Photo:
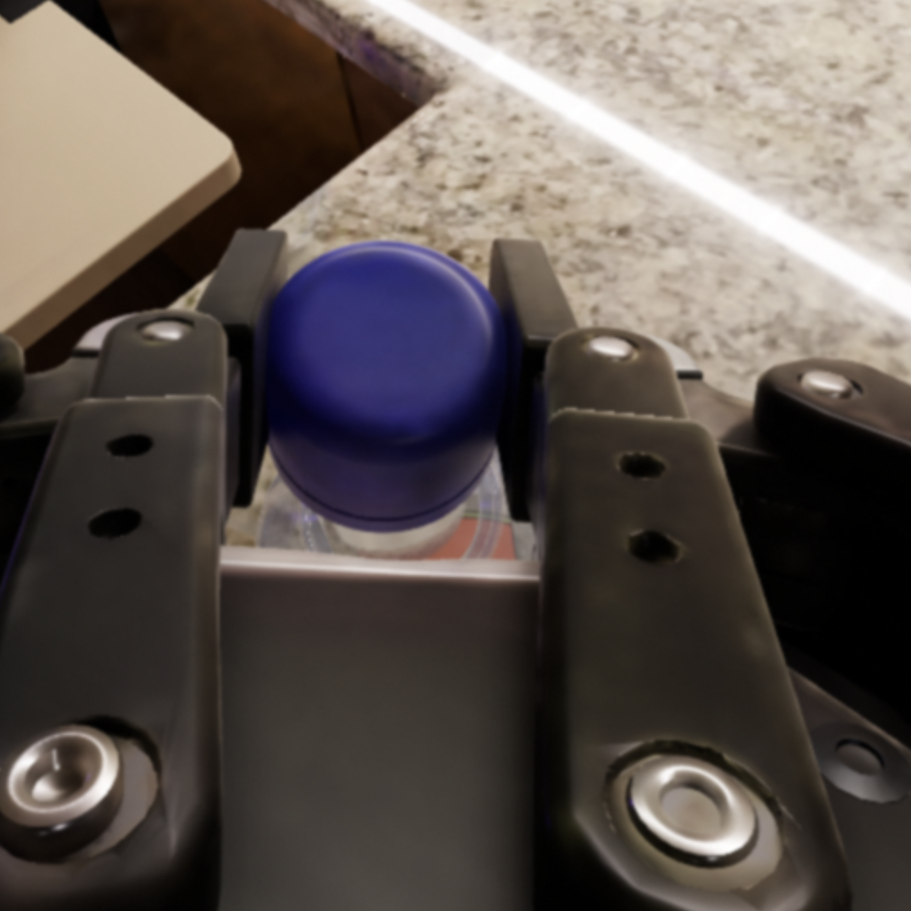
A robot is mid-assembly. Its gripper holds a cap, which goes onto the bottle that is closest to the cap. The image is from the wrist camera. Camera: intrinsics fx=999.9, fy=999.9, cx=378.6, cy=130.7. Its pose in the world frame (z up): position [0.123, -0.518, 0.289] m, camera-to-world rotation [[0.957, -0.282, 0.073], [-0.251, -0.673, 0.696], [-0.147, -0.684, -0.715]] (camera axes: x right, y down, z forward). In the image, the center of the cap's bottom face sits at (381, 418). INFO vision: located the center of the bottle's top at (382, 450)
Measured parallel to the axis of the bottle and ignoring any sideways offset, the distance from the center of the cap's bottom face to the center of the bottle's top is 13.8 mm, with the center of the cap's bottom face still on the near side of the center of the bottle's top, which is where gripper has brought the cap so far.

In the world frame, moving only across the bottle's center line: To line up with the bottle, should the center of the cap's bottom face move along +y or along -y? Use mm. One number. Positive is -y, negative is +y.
-2.6

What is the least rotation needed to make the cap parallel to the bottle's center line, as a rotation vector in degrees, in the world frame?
[-3, -9, 0]

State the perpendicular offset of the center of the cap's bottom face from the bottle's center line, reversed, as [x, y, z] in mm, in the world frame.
[-1.2, 2.6, 0.0]
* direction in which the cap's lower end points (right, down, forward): [-0.02, 0.68, 0.73]

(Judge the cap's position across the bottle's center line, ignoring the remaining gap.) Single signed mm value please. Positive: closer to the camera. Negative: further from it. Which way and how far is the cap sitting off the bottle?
2.6

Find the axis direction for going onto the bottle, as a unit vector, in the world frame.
[0.00, 0.00, -1.00]

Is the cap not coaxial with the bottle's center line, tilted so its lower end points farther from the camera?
yes
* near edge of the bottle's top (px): (408, 532)
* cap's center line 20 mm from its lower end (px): (385, 339)
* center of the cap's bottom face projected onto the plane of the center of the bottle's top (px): (395, 463)

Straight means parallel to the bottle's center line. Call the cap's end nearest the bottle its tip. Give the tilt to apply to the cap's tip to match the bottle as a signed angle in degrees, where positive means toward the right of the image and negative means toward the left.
+9°

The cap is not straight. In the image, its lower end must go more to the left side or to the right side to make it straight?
right
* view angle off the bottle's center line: 27°
